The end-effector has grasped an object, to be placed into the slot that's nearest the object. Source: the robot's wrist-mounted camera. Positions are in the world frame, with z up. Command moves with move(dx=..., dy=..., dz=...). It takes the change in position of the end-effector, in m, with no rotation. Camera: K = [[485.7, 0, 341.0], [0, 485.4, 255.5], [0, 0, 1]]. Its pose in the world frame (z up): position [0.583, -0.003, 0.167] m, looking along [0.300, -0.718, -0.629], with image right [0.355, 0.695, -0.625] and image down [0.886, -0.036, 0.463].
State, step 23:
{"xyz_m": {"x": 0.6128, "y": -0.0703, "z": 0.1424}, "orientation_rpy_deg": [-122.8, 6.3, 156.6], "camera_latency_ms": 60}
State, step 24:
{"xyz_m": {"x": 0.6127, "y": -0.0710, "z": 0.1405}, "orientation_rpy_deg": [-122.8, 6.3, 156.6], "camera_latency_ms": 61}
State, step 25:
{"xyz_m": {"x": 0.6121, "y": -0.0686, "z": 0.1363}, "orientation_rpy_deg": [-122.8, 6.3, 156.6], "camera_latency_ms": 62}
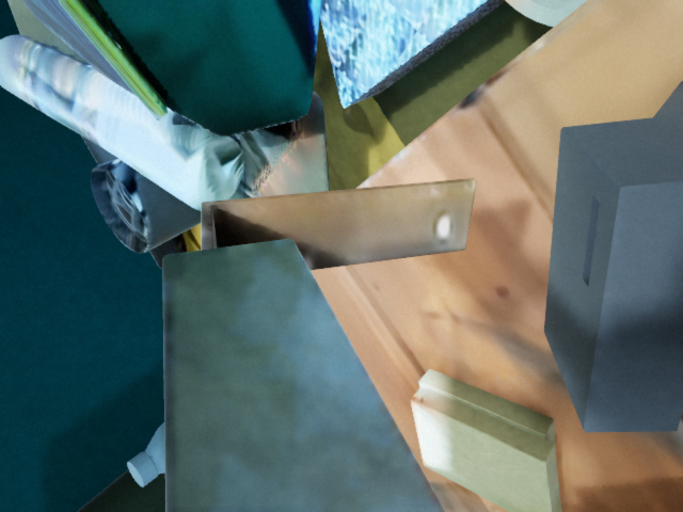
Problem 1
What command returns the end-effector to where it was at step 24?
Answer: move(dx=0.0006, dy=-0.0024, dz=0.0042)
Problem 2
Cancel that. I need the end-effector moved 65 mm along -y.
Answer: move(dx=0.0000, dy=-0.0650, dz=0.0000)
